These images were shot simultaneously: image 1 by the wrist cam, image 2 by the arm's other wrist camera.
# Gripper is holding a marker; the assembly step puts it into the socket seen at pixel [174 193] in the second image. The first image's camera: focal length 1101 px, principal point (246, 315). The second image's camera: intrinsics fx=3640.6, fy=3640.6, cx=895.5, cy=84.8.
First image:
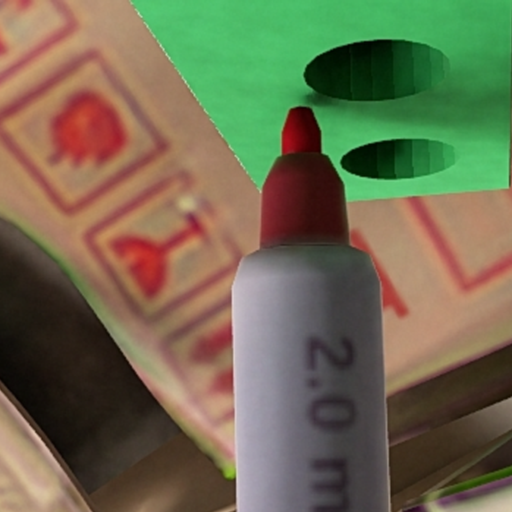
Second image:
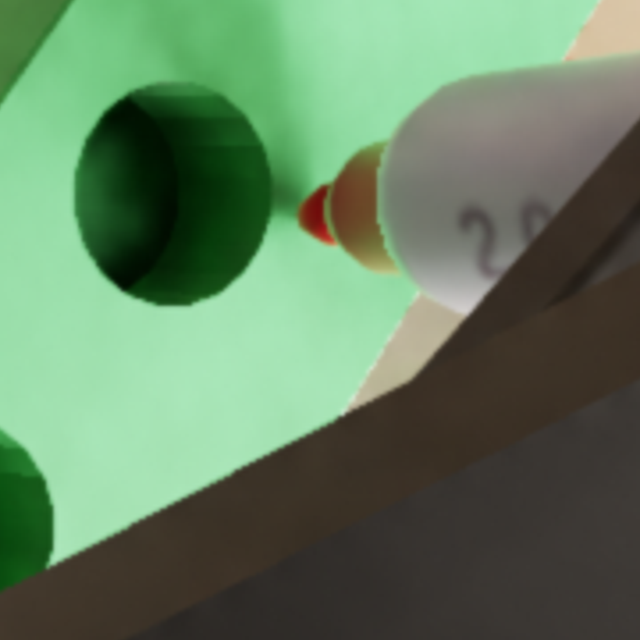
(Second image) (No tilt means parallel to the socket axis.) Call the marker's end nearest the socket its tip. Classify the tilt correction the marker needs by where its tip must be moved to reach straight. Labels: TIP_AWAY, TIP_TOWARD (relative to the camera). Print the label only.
TIP_AWAY
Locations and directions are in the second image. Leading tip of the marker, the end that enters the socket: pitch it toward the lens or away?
Away
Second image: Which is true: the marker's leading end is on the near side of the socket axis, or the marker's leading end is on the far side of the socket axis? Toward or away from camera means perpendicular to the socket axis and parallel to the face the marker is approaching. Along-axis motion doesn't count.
far side
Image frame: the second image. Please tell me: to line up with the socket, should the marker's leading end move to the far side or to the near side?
near side
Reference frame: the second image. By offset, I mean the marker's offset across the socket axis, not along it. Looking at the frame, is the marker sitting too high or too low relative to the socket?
Too low
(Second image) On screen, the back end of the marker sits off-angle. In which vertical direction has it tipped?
Up
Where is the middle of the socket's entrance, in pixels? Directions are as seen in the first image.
(376, 72)
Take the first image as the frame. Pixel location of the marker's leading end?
(300, 105)
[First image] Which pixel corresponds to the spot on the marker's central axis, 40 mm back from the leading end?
(312, 473)
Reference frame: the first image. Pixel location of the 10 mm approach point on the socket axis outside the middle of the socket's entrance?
(380, 163)
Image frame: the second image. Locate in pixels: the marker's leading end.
(307, 216)
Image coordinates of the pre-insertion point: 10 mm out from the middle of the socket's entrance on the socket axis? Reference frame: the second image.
(253, 193)
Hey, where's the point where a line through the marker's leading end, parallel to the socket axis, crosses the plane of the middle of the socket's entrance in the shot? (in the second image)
(300, 216)
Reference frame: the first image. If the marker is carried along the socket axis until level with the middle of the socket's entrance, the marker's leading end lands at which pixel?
(300, 98)
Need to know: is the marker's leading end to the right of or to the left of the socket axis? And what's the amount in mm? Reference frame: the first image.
left, 8 mm
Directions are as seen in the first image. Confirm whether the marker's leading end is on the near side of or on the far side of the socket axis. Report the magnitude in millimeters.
far side, 6 mm
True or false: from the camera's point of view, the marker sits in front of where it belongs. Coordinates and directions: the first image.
False
